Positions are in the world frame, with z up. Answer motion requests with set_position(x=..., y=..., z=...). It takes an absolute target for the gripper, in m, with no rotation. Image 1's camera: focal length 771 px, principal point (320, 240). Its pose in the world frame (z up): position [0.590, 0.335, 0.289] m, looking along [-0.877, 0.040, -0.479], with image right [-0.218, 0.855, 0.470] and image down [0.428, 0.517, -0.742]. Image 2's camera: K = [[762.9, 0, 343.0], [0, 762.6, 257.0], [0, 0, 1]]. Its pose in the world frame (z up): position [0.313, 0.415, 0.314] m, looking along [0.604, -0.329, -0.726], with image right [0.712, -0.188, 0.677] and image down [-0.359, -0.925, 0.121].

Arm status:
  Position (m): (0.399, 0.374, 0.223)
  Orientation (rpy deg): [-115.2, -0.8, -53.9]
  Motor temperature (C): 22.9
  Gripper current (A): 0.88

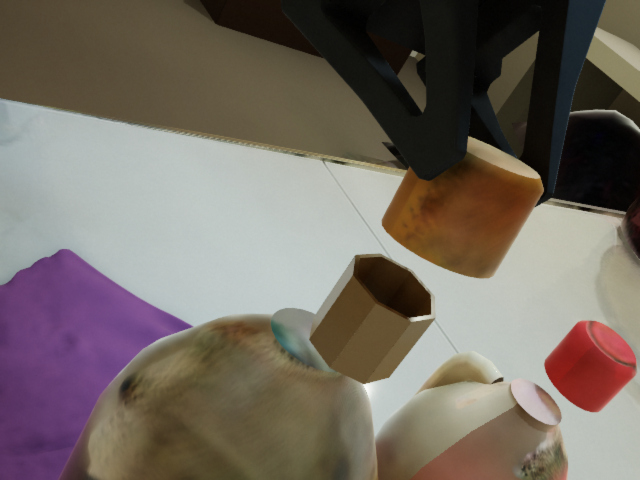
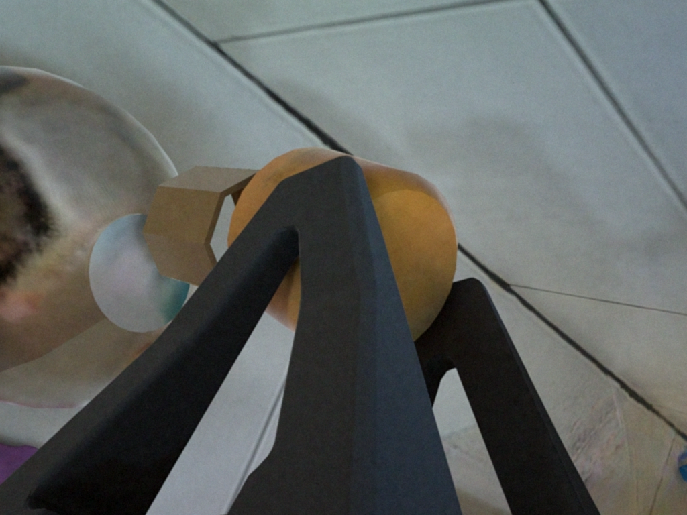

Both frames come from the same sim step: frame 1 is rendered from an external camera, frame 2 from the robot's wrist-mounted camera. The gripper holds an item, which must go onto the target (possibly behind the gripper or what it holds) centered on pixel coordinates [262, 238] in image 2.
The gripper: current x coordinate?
0.399 m
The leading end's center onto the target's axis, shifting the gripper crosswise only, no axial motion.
set_position(x=0.400, y=0.371, z=0.223)
